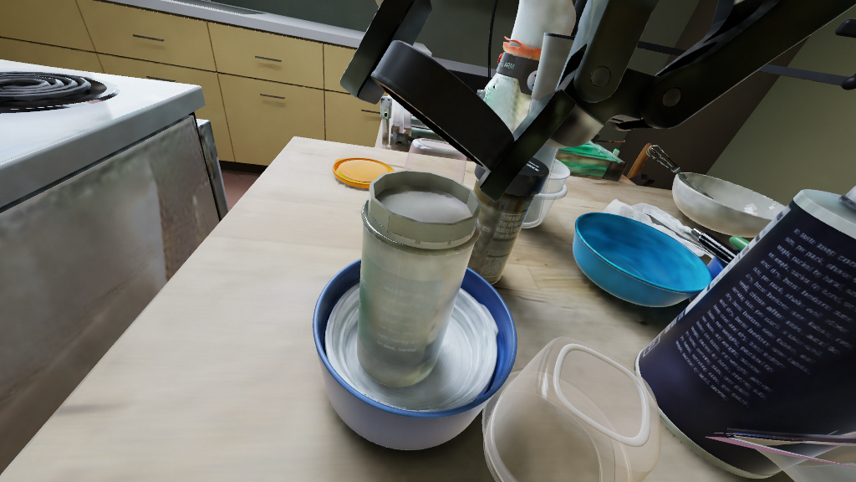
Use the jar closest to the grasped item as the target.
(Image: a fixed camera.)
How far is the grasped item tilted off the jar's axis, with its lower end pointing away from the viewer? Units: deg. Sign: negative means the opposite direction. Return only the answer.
-19
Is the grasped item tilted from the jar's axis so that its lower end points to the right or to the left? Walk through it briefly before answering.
Lower end at (433, 128)
10 mm back along its center line: (451, 102)
If it were straight, that would be at (438, 96)
The difference has a component of 13.5 px to the right
At about 3.08 px/mm, that's 13.5 / 3.08 = 4.4 mm
Its top leans asin(4.4 / 10) = 26° that way, so its lower end points to the left
Final answer: left
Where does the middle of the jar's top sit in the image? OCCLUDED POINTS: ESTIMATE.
(426, 193)
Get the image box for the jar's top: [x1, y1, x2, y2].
[369, 169, 480, 225]
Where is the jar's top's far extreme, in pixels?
(429, 171)
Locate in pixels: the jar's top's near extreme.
(420, 223)
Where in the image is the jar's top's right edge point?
(481, 204)
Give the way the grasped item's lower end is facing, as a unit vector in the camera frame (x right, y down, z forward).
[-0.60, 0.76, 0.24]
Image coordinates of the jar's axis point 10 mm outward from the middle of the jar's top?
(430, 169)
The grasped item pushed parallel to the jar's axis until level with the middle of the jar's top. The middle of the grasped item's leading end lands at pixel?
(421, 193)
